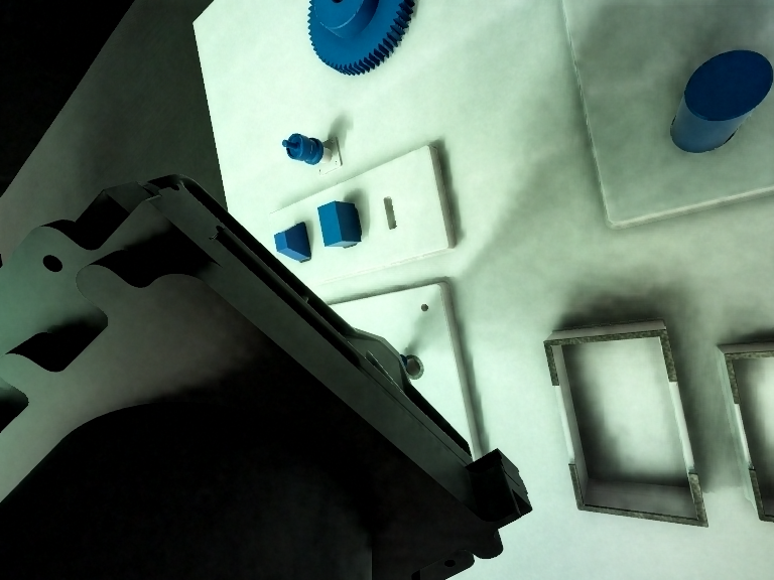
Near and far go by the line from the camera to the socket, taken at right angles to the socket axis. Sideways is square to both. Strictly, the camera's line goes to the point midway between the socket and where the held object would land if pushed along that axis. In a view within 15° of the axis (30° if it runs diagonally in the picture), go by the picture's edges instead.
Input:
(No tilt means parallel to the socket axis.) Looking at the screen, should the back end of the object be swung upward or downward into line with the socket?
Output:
downward

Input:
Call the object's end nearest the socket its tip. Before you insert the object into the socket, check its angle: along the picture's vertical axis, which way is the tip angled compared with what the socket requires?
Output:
Down

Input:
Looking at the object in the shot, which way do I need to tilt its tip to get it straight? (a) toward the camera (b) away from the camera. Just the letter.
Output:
a

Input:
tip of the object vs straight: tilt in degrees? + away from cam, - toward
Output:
+12°

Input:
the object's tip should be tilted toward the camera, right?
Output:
yes

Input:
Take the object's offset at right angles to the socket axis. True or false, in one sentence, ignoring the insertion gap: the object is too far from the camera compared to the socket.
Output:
True, it is too far from the camera.

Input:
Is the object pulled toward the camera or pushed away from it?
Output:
pushed

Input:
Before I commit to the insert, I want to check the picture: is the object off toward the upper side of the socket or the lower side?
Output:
It's off toward the upper side in the picture.

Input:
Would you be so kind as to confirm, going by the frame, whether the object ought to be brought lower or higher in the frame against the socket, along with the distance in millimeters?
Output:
Lower, 5.1 mm

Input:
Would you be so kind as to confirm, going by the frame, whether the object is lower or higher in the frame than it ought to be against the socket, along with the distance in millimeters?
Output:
Higher, 5.1 mm
